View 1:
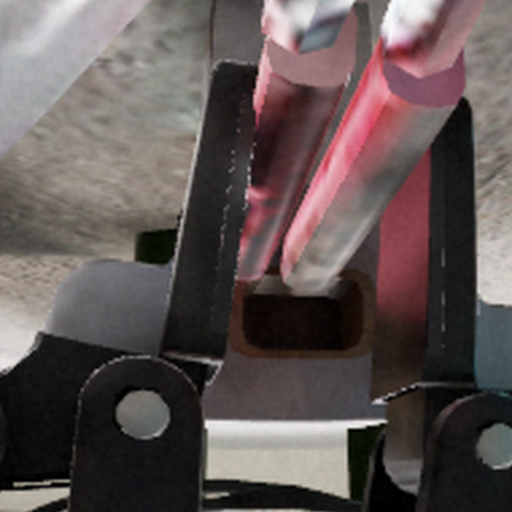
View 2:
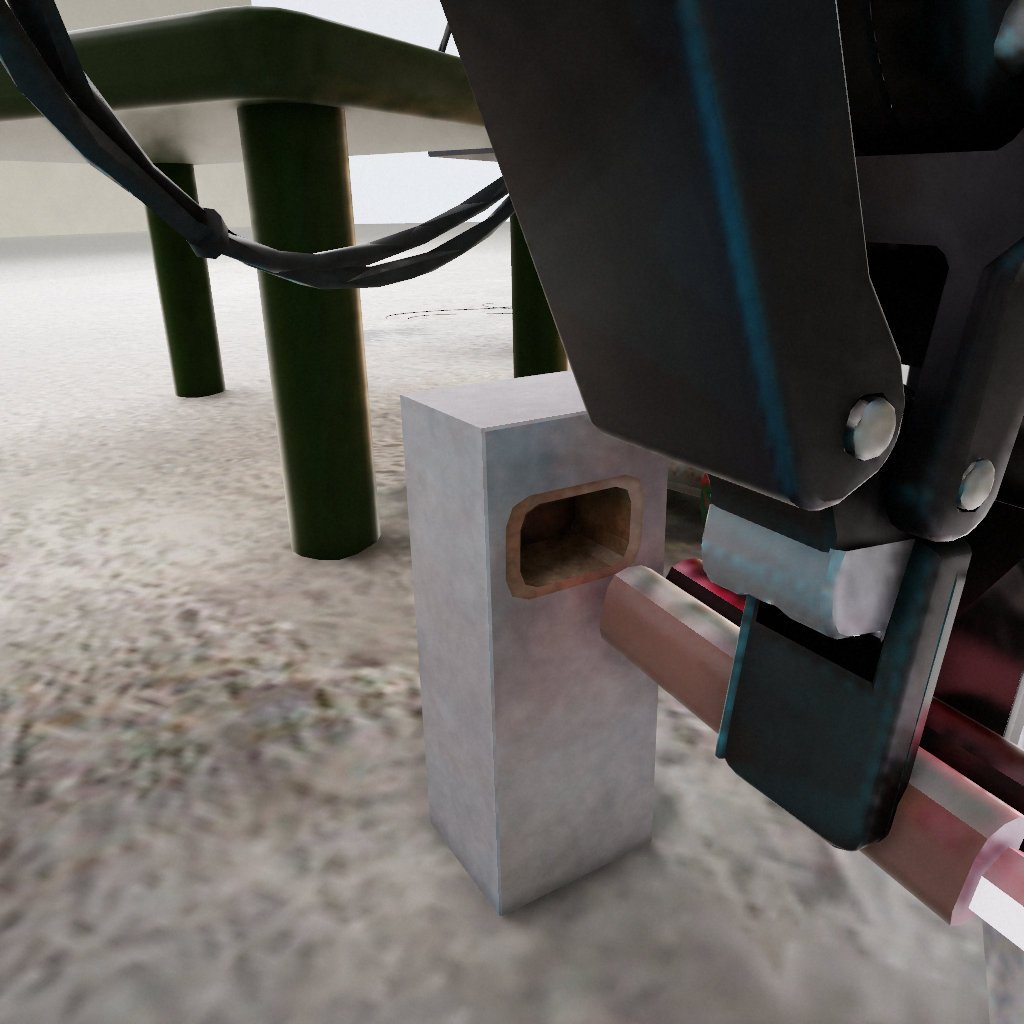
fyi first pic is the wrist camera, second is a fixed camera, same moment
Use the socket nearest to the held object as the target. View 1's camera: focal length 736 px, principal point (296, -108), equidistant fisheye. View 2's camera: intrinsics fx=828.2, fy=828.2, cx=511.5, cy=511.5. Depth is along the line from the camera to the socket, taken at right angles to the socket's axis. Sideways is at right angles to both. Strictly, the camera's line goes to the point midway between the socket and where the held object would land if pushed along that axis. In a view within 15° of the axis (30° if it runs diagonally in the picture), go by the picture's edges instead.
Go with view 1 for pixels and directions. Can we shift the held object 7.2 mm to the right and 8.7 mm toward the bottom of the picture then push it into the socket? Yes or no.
No. Tilt the held object's back end 5° toward the bottom of the picture, pivoting on its leading end. Turn it 7° anticlockwise, as seen from its back end. Then make that move, and guide it straight in.
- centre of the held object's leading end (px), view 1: (276, 252)
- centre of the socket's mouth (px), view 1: (303, 312)
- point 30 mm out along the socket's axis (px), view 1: (339, 275)
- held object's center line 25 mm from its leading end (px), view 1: (304, 194)
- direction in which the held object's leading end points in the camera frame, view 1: [-0.19, 0.75, 0.64]
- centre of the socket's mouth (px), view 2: (577, 536)
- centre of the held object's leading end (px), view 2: (653, 598)
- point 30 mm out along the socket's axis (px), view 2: (696, 600)
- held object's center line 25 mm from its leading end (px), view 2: (762, 675)
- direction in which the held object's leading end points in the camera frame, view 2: [-0.51, -0.37, 0.78]
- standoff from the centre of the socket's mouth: 12.4 mm
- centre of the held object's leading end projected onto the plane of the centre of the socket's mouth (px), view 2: (609, 573)
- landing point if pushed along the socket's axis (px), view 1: (267, 269)
